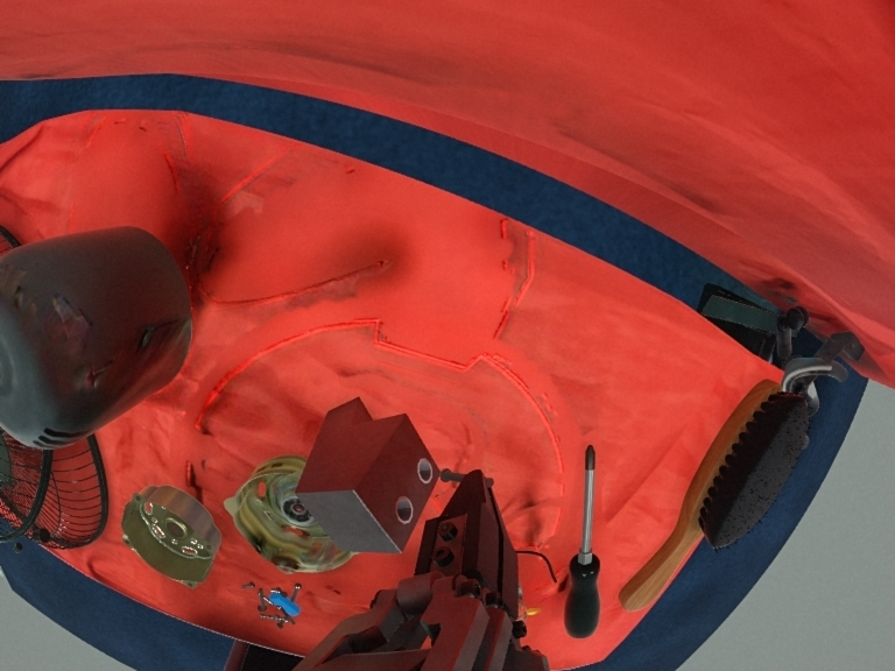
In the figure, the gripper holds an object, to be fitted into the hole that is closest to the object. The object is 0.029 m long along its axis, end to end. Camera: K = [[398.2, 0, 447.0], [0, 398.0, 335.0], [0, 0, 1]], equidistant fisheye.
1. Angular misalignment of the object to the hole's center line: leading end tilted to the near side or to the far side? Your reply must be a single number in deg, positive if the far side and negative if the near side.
21

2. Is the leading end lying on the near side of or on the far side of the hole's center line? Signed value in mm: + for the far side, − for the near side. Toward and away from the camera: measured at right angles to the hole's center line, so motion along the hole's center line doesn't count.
-0.1
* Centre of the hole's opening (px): (425, 470)
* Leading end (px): (443, 474)
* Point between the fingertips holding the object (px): (475, 476)
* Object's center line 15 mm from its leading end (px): (466, 478)
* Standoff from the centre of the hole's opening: 9.1 mm
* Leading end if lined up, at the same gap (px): (442, 468)
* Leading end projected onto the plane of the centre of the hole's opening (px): (425, 477)
